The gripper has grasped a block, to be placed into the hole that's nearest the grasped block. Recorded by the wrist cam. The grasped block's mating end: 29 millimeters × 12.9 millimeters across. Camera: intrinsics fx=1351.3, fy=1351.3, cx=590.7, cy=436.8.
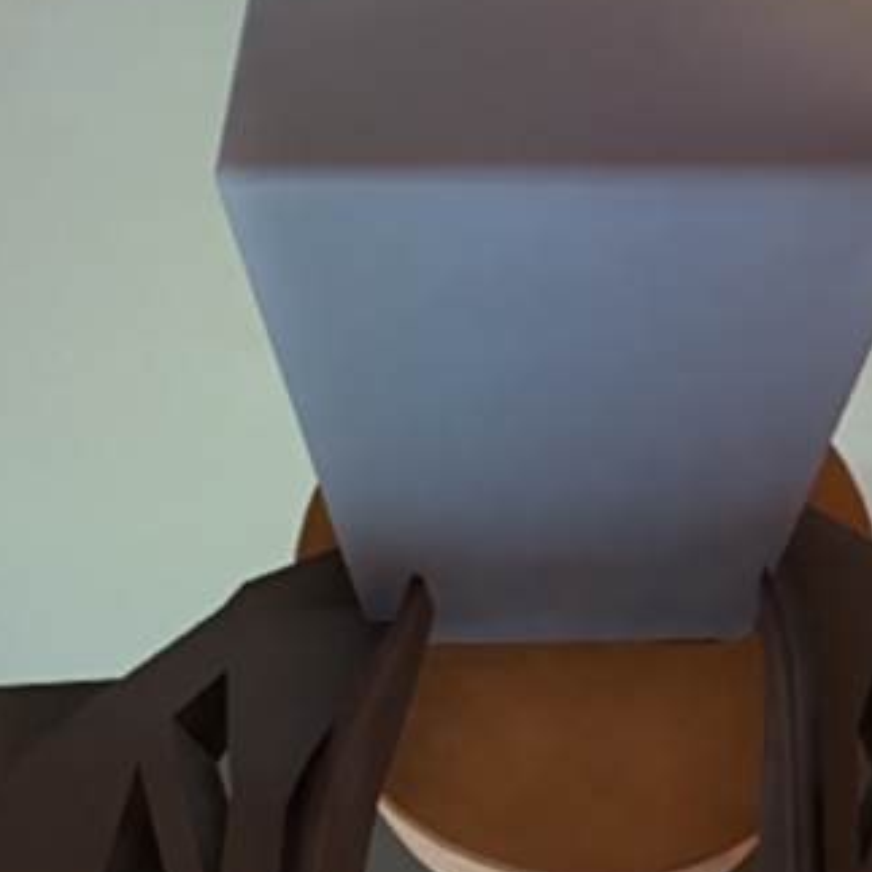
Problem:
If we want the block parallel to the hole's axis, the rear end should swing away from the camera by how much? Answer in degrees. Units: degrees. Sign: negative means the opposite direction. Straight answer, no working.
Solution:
-4
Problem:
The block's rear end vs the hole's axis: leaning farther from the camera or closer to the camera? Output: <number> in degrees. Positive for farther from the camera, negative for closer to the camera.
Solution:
+4
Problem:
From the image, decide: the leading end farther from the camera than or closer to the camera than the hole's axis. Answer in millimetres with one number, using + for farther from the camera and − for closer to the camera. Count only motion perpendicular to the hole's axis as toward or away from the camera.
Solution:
-8.3
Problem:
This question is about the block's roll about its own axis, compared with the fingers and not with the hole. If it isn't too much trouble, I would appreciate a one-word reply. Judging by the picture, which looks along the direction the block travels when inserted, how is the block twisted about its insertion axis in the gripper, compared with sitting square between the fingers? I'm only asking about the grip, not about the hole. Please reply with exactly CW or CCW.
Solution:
CCW
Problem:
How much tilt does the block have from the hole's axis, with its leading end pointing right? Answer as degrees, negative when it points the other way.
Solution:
0
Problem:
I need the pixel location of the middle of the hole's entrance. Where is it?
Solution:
x=589, y=572
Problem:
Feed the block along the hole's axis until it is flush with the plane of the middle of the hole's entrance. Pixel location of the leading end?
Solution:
x=561, y=655
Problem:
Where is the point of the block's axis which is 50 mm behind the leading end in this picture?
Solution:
x=579, y=154
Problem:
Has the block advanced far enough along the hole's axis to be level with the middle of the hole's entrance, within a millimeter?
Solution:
No
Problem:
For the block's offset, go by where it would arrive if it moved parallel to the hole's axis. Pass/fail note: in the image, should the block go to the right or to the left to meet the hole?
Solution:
To the right
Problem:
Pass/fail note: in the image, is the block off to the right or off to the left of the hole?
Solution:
Off to the left
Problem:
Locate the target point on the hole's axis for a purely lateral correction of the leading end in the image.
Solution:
x=596, y=477
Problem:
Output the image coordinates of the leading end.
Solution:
x=562, y=573
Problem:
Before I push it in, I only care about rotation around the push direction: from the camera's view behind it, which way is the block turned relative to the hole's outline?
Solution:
Counterclockwise
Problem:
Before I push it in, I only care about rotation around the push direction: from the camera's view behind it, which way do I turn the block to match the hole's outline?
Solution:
Clockwise
